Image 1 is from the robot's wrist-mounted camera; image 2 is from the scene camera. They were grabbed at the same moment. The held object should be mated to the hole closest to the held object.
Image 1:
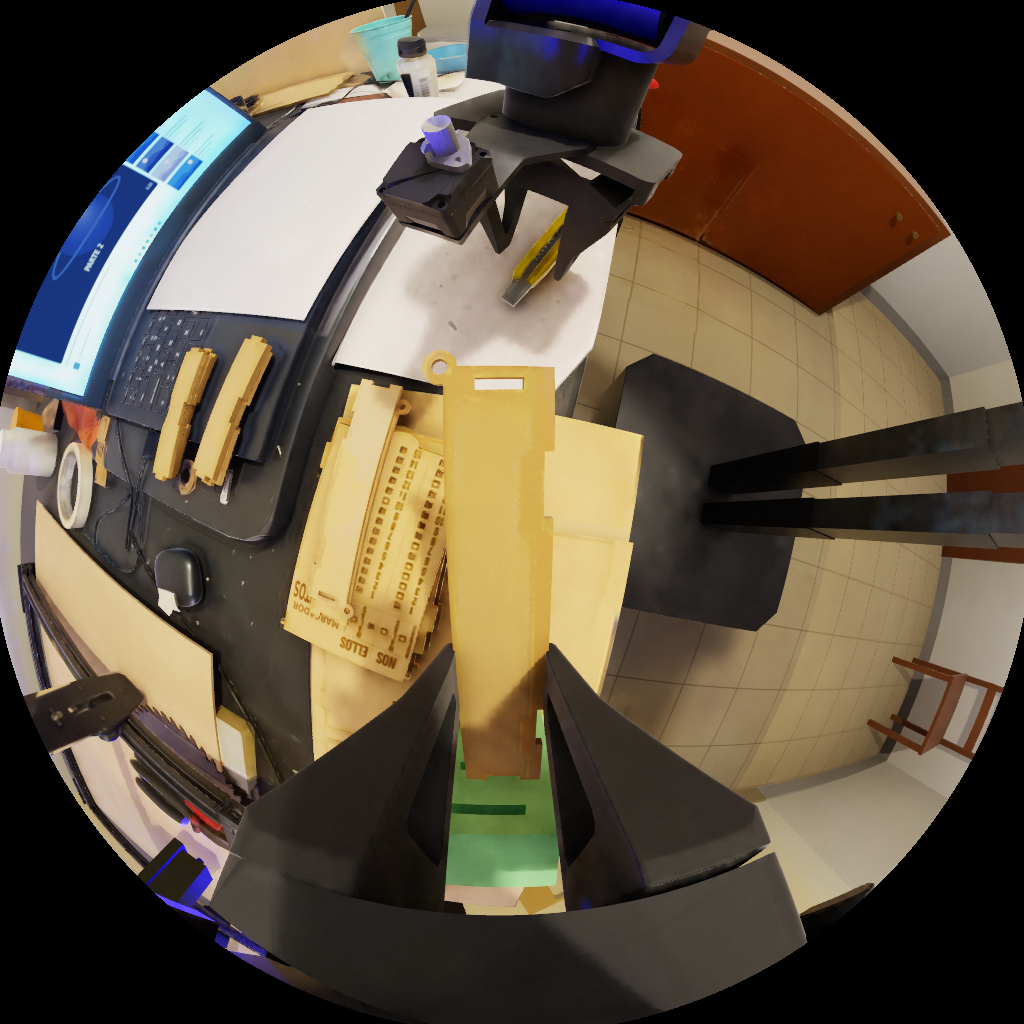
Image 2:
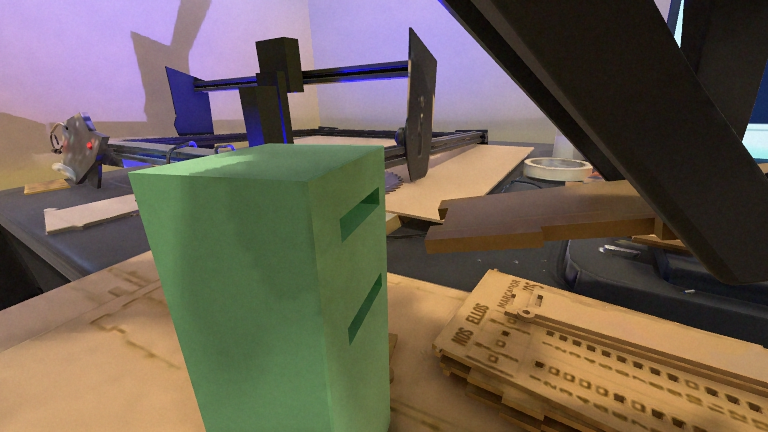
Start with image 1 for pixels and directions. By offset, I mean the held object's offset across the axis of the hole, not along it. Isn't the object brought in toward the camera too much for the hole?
Yes
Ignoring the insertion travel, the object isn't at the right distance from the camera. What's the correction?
Move it farther from the camera.
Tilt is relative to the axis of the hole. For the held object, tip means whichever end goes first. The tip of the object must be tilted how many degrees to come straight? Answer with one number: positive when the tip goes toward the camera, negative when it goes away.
+10.8°
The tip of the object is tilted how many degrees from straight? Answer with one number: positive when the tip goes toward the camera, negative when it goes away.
-10.8°
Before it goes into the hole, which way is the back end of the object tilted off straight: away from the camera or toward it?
The back end is tilted 10.8° toward the camera.
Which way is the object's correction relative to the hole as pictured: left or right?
Left
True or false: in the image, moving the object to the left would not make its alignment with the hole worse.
True
